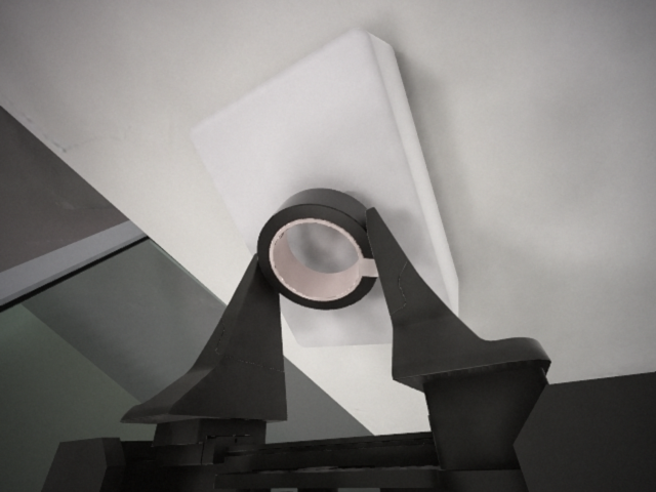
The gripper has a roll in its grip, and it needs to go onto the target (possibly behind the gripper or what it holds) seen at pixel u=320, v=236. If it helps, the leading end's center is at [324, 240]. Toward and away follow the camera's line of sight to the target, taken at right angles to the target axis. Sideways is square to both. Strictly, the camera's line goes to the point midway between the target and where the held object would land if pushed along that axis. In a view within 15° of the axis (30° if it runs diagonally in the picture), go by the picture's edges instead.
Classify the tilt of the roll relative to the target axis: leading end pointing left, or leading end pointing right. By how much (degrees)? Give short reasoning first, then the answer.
Leading end at [324, 240]
20 mm back along its center line: [315, 263]
If it were straight, that would be at [308, 260]
The difference has a component of 7.1 px right
At about 2.32 px/mm, that's 7.1 / 2.32 = 3.1 mm
Its rear end leans asin(3.1 / 20) = 9° that way, so its leading end points left
So: Left, 9°
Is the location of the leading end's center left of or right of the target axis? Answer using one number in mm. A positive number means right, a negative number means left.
+3.2
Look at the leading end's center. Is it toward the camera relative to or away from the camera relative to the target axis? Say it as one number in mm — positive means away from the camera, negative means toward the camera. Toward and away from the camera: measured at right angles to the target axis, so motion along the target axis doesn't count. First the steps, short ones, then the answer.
Leading end at [324, 240], target at [320, 236]
Gap along the axis ≈ 10.2 mm
Pushed straight on, it lands at [331, 232]
Its miss has a component of 10.1 px toward the camera
Scale that way ≈ 1.61 px/mm
Offset = 10.1 / 1.61 = 6.3 mm
So: -6.3
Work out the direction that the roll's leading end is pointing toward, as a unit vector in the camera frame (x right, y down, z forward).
[0.19, -0.49, 0.85]
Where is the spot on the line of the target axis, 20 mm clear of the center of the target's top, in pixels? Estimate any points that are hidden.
[305, 253]
